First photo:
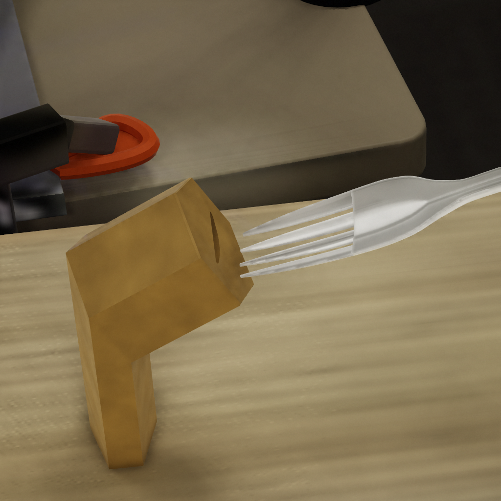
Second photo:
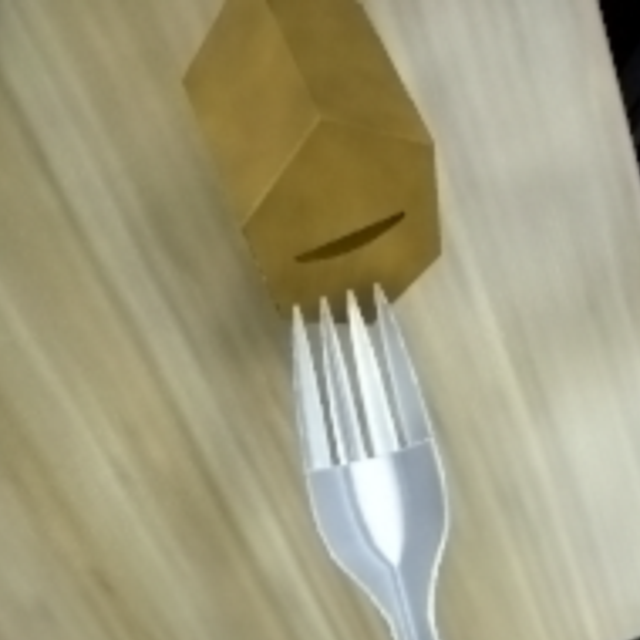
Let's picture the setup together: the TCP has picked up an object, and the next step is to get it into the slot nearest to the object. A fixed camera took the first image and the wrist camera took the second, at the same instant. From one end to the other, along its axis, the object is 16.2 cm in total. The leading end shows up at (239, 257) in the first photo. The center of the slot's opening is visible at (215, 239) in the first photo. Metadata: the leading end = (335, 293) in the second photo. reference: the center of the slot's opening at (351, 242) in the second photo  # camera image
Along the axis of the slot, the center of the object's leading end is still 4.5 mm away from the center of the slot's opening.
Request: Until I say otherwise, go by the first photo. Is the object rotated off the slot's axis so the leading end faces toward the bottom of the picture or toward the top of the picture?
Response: Up

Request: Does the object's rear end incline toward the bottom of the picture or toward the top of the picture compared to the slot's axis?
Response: Down

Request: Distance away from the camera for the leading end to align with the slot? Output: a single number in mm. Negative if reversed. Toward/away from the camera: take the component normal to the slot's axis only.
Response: 2

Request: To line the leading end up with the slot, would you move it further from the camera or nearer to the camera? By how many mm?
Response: Further, 2 mm

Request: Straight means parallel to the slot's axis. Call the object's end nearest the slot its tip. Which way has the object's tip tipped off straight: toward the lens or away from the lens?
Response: Away from the lens, by 4°.

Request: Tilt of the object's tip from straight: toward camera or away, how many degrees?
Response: Away, 4°

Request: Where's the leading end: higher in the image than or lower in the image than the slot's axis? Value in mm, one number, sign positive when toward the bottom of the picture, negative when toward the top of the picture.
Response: 8
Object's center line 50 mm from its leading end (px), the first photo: (400, 210)
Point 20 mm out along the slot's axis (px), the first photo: (274, 208)
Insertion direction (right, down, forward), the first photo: [-0.85, 0.45, 0.28]
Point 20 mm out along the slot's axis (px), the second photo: (387, 321)
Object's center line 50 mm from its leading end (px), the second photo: (387, 526)
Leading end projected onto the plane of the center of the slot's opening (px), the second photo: (328, 276)
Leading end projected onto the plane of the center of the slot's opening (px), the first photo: (226, 264)
